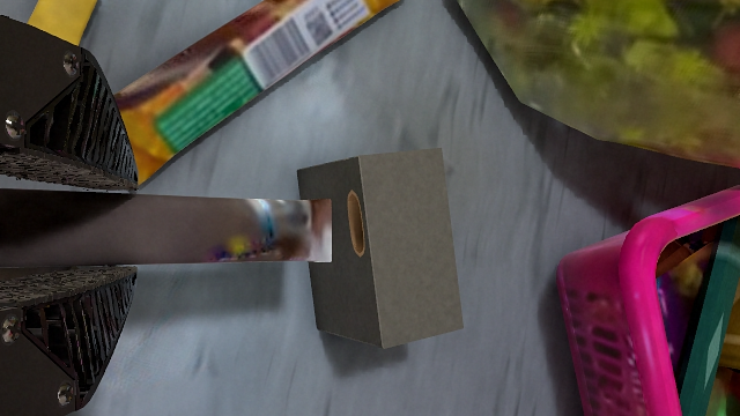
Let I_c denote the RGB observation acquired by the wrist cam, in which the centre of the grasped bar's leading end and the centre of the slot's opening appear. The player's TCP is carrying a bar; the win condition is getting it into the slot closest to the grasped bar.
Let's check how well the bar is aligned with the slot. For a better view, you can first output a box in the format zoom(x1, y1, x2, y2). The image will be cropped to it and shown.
zoom(100, 60, 450, 410)
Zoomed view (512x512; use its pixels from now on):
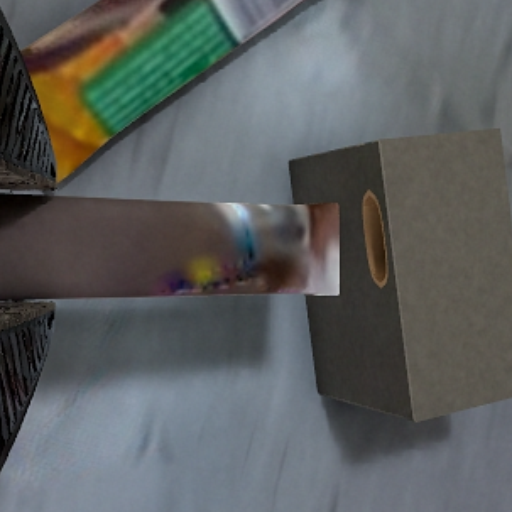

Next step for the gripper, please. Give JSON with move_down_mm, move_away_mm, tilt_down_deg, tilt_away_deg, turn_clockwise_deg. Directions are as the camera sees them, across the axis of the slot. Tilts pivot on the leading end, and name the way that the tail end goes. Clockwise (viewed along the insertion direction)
{"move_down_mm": -1.2, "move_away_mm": 14.6, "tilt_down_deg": 7, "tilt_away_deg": 10, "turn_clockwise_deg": 0}

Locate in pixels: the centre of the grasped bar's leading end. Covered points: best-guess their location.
[339, 249]

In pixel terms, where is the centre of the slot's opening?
[374, 238]

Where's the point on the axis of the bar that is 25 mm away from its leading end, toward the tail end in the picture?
[248, 248]

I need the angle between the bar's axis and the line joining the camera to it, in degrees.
55

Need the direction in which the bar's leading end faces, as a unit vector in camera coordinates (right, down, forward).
[0.78, 0.03, 0.62]

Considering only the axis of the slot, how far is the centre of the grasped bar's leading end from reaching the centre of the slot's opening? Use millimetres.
18 mm

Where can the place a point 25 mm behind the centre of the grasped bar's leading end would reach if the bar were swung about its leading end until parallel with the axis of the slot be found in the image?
[241, 264]

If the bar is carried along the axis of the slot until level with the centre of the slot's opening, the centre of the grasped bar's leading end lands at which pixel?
[402, 239]

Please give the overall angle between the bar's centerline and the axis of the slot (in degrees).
13
